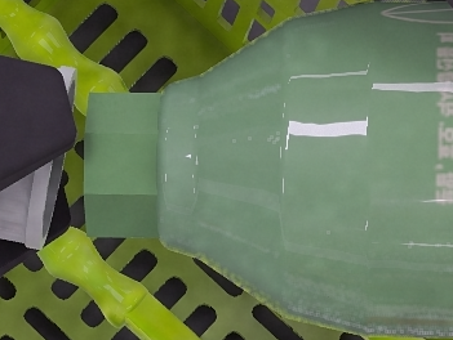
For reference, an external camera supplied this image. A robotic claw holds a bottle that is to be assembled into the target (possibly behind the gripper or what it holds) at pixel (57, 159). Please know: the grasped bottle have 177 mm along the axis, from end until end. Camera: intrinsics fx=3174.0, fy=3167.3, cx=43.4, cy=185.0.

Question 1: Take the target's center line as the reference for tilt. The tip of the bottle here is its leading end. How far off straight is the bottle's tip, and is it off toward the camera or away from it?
3°, away from the camera
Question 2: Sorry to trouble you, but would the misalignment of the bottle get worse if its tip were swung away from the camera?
Yes
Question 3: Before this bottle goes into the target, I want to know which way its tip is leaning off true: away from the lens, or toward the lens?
Away from the lens
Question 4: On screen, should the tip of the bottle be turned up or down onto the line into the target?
up
